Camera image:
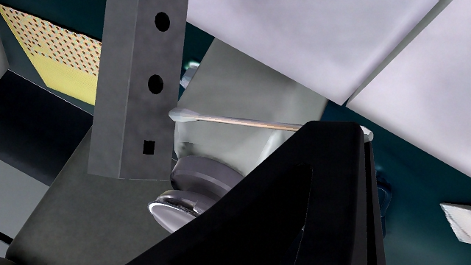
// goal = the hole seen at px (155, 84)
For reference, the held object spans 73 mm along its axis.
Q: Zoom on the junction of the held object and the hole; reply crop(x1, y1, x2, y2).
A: crop(110, 40, 250, 180)
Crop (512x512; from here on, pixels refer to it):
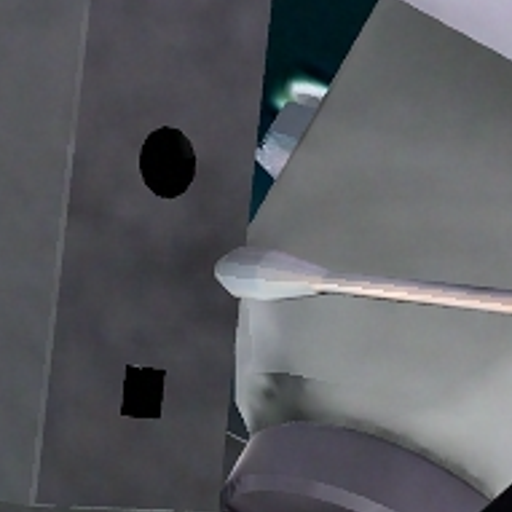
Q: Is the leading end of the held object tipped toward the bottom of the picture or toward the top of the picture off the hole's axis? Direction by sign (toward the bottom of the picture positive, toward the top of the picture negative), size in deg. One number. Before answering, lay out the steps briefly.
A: Leading end at (224, 270)
30 mm back along its center line: (465, 297)
If it were straight, that would be at (475, 278)
The difference has a component of 18.4 px toward the bottom of the picture
At about 12.77 px/mm, that's 18.4 / 12.77 = 1.4 mm
Its tail end leans asin(1.4 / 30) = 3° that way, so its leading end points toward the top of the picture
Answer: -3
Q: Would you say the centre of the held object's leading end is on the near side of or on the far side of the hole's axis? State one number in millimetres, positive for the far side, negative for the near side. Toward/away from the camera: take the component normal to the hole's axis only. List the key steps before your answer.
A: Leading end at (224, 270), hole at (168, 162)
Gap along the axis ≈ 1.7 mm
Pushed straight in, it lands at (211, 269)
Its miss has a component of 43.7 px to the far side
Scale that way ≈ 8.8 px/mm
Offset = 43.7 / 8.8 = 5.0 mm
Answer: 5.0
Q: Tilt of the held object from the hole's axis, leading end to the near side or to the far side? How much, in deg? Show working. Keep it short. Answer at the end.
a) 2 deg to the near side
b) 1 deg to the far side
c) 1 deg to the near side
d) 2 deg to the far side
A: Leading end at (224, 270)
30 mm back along its center line: (465, 297)
If it were straight, that would be at (475, 278)
The difference has a component of 8.6 px to the near side
At about 8.59 px/mm, that's 8.6 / 8.59 = 1.0 mm
Its tail end leans asin(1.0 / 30) = 2° that way, so its leading end points to the far side
Answer: d
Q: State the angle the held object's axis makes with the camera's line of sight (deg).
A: 39
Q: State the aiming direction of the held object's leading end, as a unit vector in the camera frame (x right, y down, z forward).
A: [-0.71, -0.09, 0.70]
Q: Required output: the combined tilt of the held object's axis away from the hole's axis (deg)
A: 3
